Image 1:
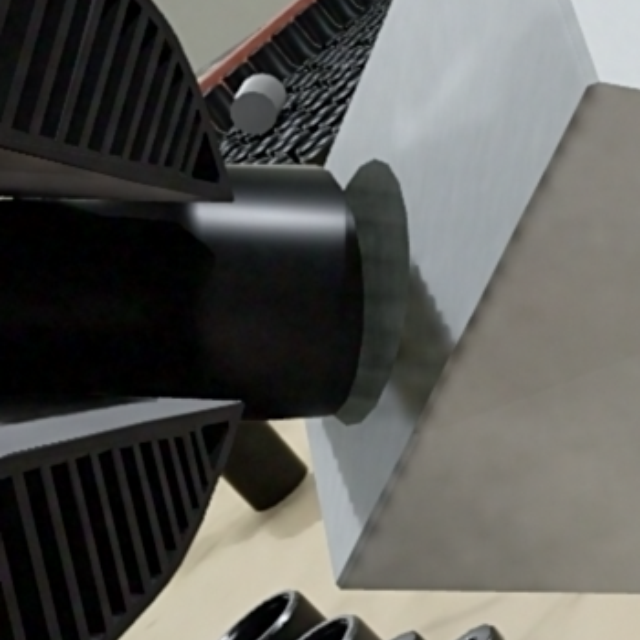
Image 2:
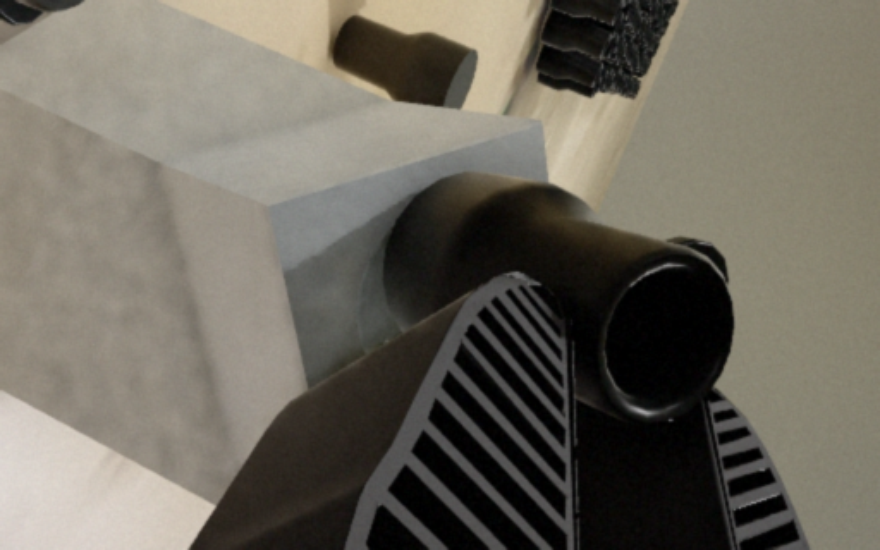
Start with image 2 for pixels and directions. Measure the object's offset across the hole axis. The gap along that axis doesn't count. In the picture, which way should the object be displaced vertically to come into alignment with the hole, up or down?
Down
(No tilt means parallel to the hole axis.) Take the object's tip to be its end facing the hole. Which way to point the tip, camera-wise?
Toward the camera.
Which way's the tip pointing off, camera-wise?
Away from the camera.
